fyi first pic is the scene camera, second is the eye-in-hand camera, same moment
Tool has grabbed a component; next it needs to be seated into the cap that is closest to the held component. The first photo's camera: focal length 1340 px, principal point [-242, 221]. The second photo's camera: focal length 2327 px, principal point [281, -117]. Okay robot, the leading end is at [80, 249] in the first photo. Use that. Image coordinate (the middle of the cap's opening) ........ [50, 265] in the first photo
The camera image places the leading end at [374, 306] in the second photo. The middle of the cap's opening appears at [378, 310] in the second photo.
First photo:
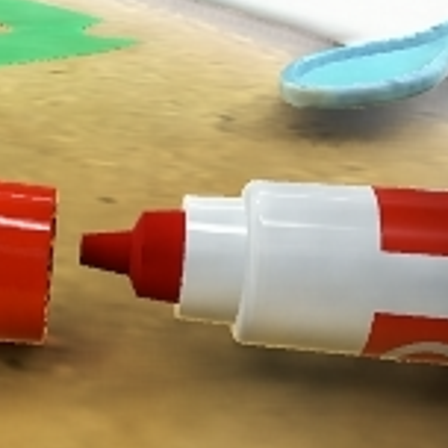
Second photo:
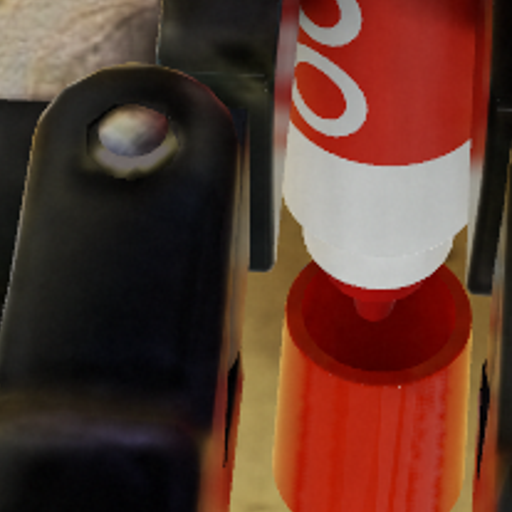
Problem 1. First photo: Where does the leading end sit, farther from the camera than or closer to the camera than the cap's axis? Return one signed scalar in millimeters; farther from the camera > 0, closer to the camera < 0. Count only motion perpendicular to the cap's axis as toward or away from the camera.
-0.3
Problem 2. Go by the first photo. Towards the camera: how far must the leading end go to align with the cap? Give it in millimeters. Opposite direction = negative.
-0.3
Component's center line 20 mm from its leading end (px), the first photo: [284, 264]
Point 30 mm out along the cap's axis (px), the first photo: [357, 294]
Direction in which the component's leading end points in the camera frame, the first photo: [-0.97, -0.07, 0.23]
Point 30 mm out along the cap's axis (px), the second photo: [395, 67]
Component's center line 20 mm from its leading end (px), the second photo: [382, 148]
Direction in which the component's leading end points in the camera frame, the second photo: [-0.01, 0.76, 0.66]
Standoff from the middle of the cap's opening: 2.8 mm
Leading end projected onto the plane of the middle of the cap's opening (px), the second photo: [372, 327]
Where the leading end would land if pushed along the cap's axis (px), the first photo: [52, 246]
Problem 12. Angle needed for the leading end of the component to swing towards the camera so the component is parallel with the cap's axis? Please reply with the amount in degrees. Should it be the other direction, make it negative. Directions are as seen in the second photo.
1
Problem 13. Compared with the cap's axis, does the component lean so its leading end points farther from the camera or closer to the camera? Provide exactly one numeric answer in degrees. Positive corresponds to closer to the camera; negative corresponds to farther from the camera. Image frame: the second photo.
-1
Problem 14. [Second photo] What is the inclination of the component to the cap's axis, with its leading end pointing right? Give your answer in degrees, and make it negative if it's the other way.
0
